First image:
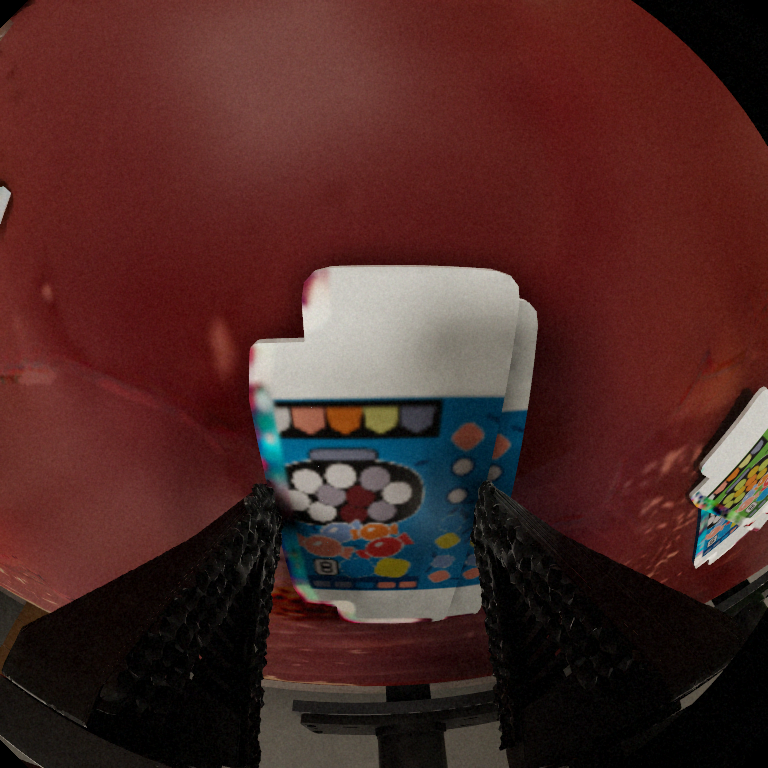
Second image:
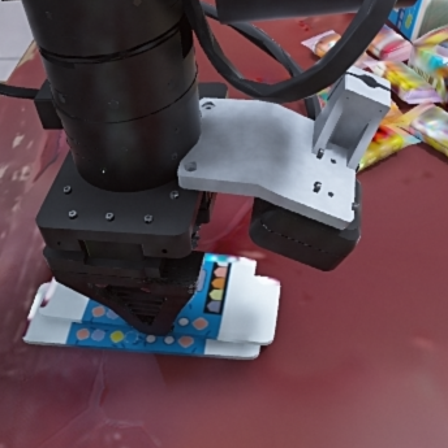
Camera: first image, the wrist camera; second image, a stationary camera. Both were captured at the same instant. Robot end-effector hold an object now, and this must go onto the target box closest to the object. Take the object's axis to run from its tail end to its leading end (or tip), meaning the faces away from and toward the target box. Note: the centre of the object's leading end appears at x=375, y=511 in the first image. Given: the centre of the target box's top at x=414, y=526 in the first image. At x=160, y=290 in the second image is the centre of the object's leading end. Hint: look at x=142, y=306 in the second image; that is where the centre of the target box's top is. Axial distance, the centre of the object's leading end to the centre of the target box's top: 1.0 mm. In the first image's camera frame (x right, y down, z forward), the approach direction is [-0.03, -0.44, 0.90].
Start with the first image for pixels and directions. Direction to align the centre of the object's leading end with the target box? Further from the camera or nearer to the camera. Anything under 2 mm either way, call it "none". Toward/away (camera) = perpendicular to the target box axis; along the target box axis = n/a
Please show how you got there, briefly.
The first image: leading end at x=375, y=511, target box at x=414, y=526
The second image: leading end at x=160, y=290, target box at x=142, y=306
Let g be the gap along the axis, d the offset away from the first image's camera, and s the offset to the right in the first image
s ≈ -11.1 mm
In the first image it looks -5.6 mm out along the axis: 0.75 g + 0.66 d + 0.04 s = -5.6
In the second image it looks 12.3 mm across the axis (right is positive): -0.94 d - 0.35 s = 12.3
Solving: g = 1.0 mm, d = -9.0 mm
So: Further
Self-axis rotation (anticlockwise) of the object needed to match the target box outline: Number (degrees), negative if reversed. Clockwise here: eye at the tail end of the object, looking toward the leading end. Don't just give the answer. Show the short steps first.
Across its leading end, its midline runs from x=275, y=508 to x=475, y=508
Matched to the target box, that would run from x=276, y=513 to x=476, y=503
So it's rolled about 4° clockwise
So: +4
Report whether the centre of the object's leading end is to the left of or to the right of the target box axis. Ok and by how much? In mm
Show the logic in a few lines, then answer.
Leading end at x=375, y=511, target box at x=414, y=526
Gap along the axis ≈ 1.0 mm
Pushed straight on, it lands at x=375, y=509
Its miss has a component of 37.1 px to the left
Scale that way ≈ 3.34 px/mm
Offset = 37.1 / 3.34 = 11.1 mm
So: 11.1 mm left
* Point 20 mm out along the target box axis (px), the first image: x=420, y=579
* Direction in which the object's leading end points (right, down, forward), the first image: [-0.02, -0.44, 0.90]
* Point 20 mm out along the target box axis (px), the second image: x=137, y=284
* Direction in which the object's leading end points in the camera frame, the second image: [0.15, 0.58, 0.80]
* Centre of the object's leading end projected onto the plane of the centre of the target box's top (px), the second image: x=160, y=291
